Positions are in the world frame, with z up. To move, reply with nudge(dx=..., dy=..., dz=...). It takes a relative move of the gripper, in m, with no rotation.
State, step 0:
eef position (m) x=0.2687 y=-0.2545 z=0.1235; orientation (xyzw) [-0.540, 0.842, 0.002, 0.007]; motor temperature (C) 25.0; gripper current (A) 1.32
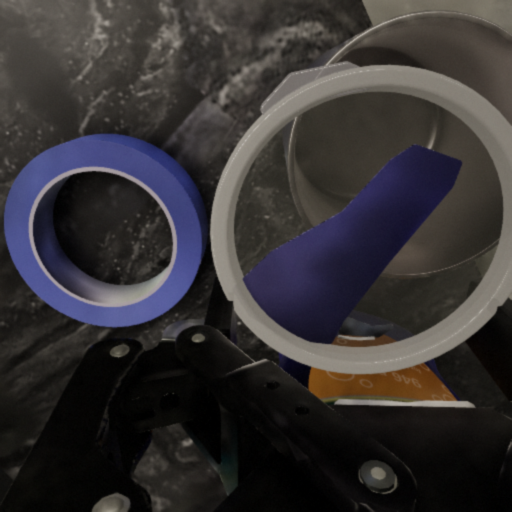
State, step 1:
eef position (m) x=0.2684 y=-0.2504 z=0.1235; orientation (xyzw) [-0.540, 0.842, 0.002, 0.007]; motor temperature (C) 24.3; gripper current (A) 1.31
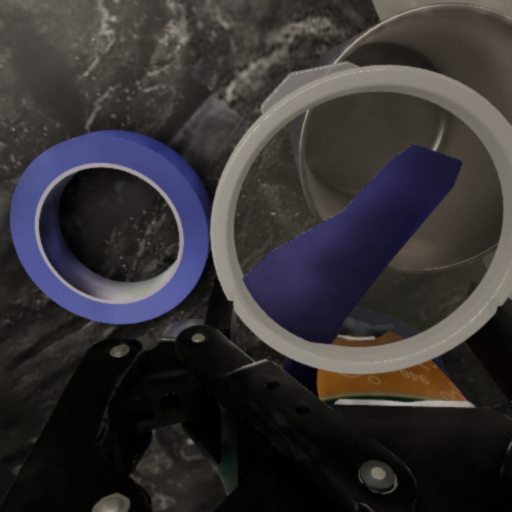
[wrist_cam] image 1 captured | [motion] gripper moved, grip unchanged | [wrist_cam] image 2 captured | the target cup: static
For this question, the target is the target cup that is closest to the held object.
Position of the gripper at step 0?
x=0.2687 y=-0.2545 z=0.1235

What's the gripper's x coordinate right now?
0.2684

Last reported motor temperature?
24.3 C
